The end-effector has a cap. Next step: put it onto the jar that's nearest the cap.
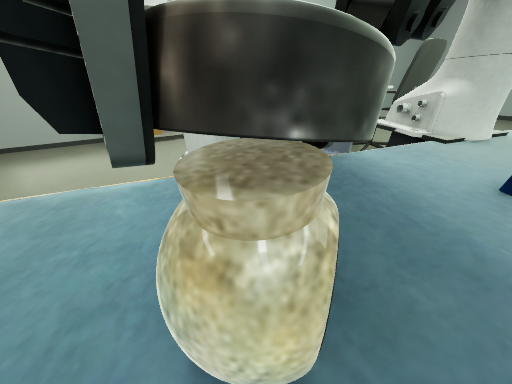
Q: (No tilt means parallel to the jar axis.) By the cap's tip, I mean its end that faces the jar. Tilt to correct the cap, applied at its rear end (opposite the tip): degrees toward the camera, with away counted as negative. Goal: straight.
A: 10.2°

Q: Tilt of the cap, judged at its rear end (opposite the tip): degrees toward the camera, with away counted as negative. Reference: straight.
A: -10.2°

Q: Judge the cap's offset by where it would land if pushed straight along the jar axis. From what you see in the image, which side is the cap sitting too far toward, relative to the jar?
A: The right

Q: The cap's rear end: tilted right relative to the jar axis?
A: Yes
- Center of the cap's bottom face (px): [255, 129]
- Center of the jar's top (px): [252, 157]
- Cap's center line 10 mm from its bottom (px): [257, 94]
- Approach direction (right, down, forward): [0.04, 0.84, 0.54]
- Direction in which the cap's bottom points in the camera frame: [-0.06, 0.92, 0.38]
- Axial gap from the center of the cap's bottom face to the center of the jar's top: 10.0 mm
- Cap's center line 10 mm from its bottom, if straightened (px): [254, 94]
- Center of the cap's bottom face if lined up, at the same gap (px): [251, 128]
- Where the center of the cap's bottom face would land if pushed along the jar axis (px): [256, 158]
